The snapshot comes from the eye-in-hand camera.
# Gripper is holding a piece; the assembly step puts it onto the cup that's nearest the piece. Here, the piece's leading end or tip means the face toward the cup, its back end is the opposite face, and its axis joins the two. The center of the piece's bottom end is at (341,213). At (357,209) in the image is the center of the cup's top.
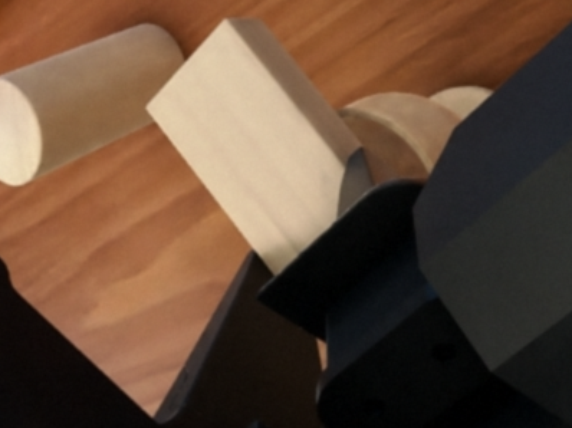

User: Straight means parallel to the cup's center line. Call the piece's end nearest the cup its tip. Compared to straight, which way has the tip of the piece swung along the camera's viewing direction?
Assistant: Away from the camera
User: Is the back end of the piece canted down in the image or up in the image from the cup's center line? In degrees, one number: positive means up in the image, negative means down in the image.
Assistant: 0
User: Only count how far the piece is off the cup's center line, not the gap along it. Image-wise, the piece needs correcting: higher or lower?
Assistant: Lower
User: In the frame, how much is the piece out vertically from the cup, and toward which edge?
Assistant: 1 mm, toward the top edge
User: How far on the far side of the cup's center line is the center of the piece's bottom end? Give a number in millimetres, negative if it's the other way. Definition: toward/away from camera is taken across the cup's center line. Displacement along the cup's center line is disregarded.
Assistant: 0
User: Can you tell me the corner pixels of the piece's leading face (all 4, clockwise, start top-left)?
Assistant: (260,16), (519,338), (422,411), (182,102)
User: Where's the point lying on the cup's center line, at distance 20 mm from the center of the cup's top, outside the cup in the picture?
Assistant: (303,232)
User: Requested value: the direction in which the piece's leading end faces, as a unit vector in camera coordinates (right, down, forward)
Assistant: [0.40, -0.15, 0.90]
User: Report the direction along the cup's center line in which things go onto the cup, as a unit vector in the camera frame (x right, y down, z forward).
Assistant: [0.54, -0.21, 0.81]
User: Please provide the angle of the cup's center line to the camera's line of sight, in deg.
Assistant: 37
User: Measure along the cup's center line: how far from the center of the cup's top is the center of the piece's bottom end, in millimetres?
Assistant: 6 mm
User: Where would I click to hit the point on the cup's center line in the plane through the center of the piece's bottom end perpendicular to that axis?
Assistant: (341,216)
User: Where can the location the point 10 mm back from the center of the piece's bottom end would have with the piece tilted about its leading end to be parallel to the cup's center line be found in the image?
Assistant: (314,224)
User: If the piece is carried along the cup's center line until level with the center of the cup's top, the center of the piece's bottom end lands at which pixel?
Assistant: (357,206)
